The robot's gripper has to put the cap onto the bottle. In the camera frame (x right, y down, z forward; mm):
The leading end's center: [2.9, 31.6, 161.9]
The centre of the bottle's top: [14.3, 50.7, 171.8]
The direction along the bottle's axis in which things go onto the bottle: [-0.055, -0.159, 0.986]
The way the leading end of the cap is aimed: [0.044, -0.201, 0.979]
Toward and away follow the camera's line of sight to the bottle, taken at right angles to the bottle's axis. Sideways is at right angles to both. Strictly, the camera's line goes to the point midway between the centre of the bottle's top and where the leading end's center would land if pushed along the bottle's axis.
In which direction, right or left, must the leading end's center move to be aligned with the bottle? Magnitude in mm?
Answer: 6.3 mm right
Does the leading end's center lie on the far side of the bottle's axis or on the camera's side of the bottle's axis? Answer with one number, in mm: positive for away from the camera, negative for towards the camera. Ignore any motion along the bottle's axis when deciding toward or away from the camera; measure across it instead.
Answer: -22.7
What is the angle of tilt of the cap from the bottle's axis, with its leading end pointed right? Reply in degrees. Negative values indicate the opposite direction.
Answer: 6.1
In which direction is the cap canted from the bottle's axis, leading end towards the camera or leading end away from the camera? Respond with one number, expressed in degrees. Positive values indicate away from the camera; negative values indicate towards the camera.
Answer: -1.0
